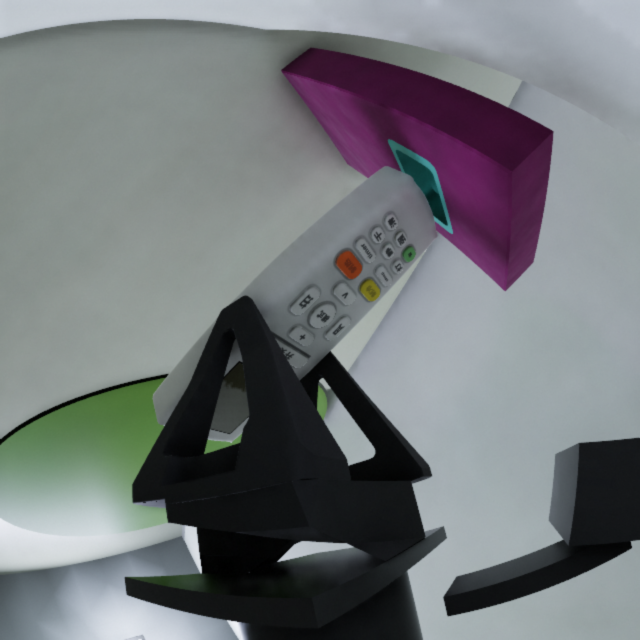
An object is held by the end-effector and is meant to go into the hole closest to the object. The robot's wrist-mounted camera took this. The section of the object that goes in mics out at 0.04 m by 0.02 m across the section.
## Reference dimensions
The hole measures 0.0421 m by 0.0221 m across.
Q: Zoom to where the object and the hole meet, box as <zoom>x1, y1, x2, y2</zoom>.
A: <zoom>190, 80, 510, 400</zoom>
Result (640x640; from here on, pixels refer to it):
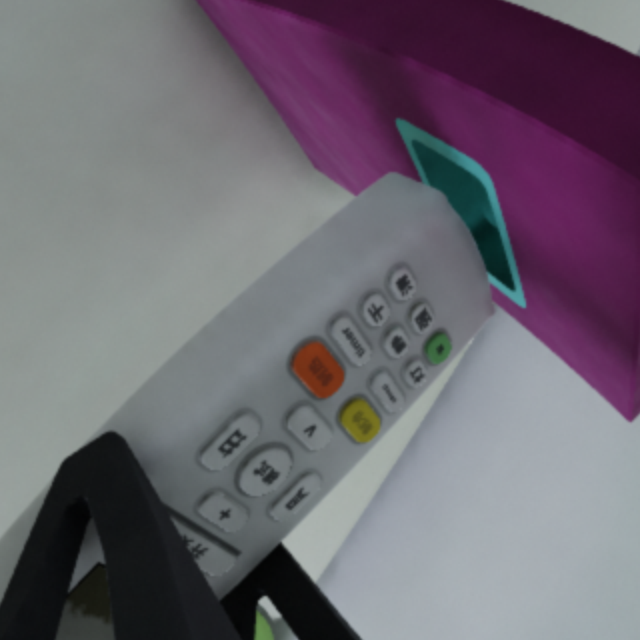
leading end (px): [453, 236]
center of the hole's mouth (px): [467, 219]
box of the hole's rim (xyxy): [407, 134, 517, 295]
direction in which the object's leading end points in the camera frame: [0.71, -0.70, -0.10]
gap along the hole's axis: 5.0 mm
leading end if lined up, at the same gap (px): [452, 233]
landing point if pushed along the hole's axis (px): [469, 222]
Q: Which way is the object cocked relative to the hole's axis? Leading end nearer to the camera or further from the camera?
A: further
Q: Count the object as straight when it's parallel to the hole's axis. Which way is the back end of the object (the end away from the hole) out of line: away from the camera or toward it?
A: Toward it
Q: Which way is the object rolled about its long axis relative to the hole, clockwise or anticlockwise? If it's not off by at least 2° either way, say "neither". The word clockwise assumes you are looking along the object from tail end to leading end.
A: anticlockwise
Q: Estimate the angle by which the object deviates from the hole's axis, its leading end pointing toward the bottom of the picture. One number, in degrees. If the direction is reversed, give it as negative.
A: -1
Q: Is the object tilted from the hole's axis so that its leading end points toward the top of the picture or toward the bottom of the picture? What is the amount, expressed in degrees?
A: 1° up
